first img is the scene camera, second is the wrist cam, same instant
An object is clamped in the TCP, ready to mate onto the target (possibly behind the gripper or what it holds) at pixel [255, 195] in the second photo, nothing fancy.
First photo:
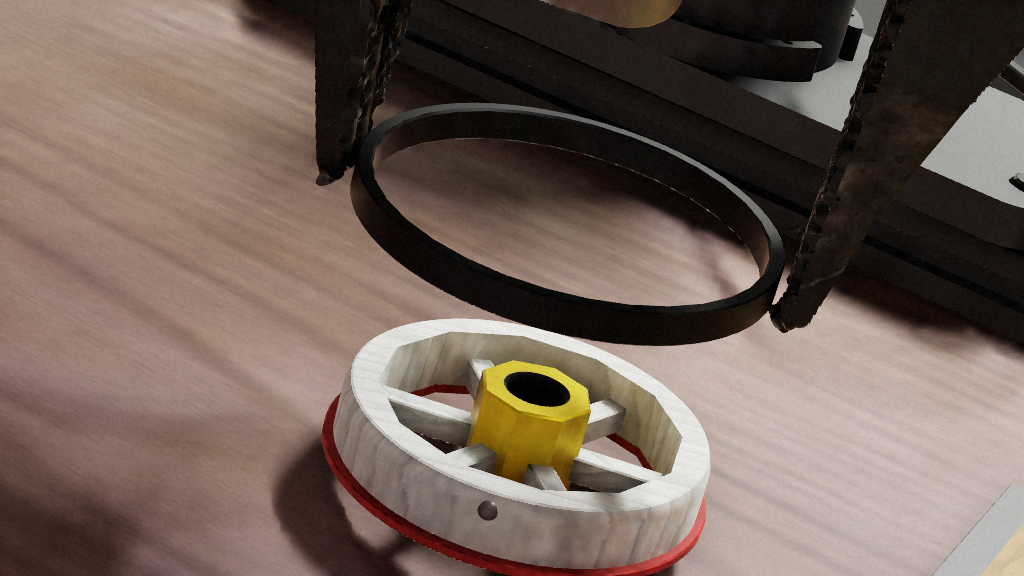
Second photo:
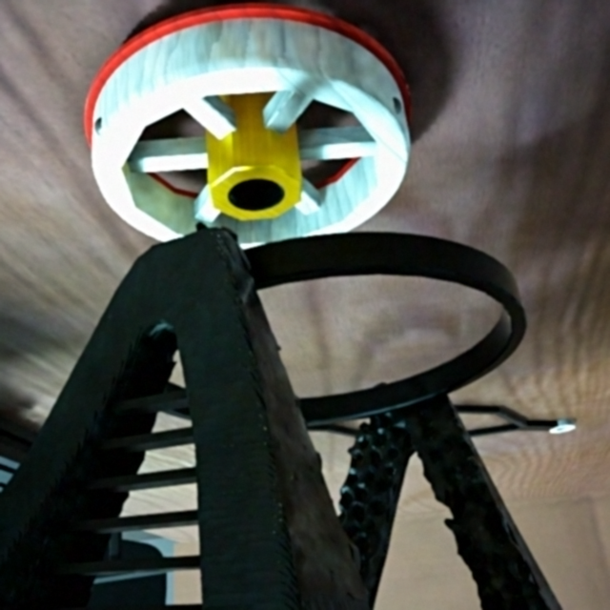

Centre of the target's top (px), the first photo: [537, 388]
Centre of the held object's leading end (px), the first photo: [564, 233]
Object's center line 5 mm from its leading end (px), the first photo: [571, 206]
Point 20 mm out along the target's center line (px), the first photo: [565, 287]
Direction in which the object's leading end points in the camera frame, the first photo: [-0.24, 0.86, 0.45]
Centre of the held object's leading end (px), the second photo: [321, 336]
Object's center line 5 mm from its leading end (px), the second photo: [324, 361]
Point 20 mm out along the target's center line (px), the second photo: [262, 281]
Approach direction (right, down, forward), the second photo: [-0.09, -0.90, 0.43]
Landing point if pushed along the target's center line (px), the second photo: [304, 181]
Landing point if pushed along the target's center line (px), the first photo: [515, 411]
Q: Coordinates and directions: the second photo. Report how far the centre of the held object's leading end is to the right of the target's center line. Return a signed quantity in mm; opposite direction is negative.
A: 10.2
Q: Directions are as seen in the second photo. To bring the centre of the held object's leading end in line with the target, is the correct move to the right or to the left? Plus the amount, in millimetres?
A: 10.2 mm left
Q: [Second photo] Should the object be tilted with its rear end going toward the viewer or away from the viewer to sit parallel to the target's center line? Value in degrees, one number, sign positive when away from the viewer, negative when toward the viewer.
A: 1
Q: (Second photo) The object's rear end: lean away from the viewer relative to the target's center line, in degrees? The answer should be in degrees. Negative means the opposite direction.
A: -1
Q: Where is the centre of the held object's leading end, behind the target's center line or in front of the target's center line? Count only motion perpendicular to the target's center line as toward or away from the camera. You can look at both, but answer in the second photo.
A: In front
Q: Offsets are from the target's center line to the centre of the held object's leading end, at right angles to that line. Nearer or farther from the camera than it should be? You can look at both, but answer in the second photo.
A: nearer
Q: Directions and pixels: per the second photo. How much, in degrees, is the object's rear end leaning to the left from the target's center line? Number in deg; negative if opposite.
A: -1
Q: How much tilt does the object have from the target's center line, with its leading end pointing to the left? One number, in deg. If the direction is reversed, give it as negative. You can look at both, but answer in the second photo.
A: 1
